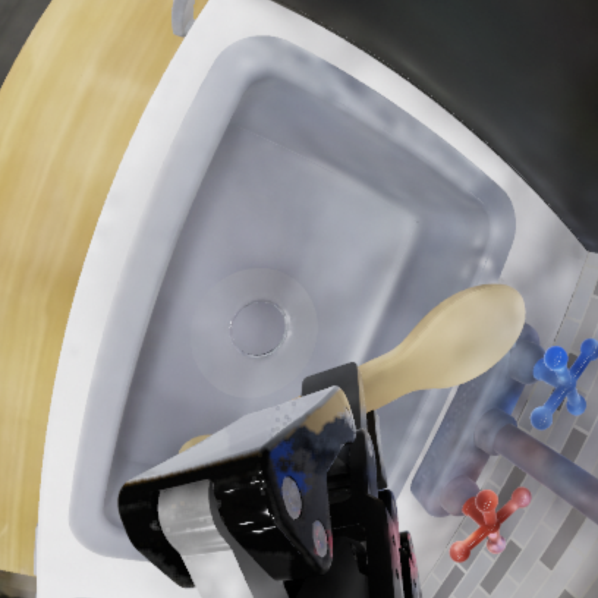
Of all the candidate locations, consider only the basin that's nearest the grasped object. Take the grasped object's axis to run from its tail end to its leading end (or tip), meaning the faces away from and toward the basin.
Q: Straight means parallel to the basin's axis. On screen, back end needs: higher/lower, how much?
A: Higher, 10°

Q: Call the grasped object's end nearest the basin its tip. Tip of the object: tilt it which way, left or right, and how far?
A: 10° to the left

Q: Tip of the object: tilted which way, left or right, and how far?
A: 10° to the right

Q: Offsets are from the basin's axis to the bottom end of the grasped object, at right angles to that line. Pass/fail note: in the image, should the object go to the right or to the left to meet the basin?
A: To the left

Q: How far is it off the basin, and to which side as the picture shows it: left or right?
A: 2.3 mm to the right
